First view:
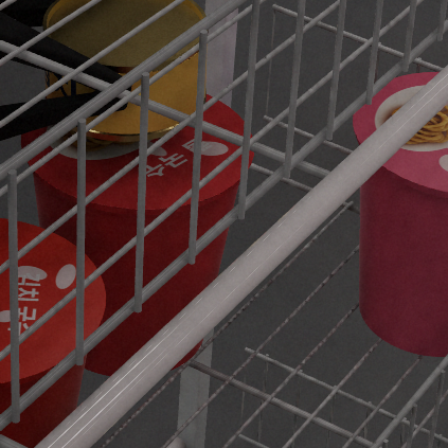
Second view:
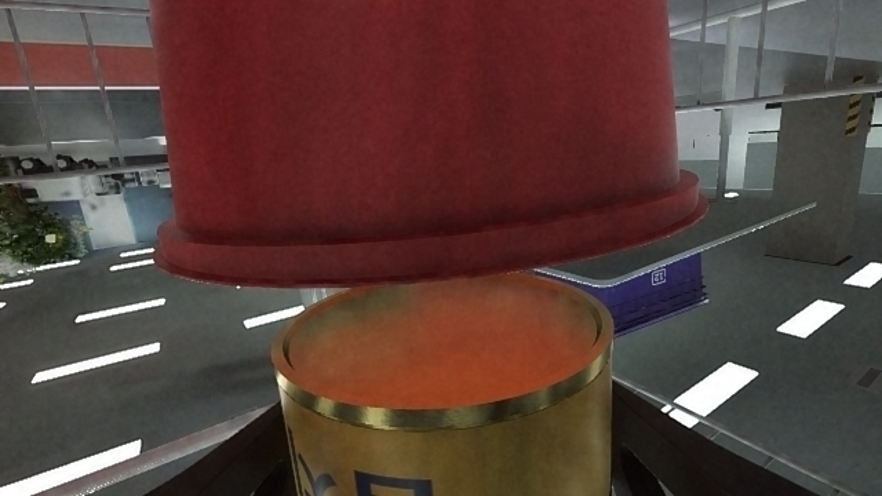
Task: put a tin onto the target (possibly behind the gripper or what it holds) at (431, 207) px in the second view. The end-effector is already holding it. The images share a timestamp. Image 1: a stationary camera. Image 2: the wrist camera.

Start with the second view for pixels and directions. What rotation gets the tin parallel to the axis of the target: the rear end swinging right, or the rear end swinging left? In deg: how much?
Right, 0.5°

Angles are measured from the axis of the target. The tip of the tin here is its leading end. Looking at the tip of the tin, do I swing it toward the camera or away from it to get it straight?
Toward

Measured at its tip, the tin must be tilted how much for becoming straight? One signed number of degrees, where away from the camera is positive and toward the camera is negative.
-1.6°

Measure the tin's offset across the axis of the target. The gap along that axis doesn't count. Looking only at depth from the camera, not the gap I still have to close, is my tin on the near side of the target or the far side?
It's on the near side.

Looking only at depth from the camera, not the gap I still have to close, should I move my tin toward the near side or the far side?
Toward the far side.
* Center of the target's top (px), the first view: (139, 139)
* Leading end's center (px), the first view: (126, 96)
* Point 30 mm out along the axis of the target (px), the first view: (141, 86)
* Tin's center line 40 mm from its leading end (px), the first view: (126, 22)
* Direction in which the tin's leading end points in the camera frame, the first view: [-0.09, 0.81, 0.57]
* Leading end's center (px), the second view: (441, 313)
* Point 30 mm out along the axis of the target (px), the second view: (441, 325)
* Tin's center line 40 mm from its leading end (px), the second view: (453, 461)
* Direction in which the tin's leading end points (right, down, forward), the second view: [-0.08, -0.97, -0.21]
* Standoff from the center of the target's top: 24.1 mm
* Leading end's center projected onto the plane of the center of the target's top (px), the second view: (431, 211)
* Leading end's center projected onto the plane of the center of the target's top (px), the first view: (124, 138)
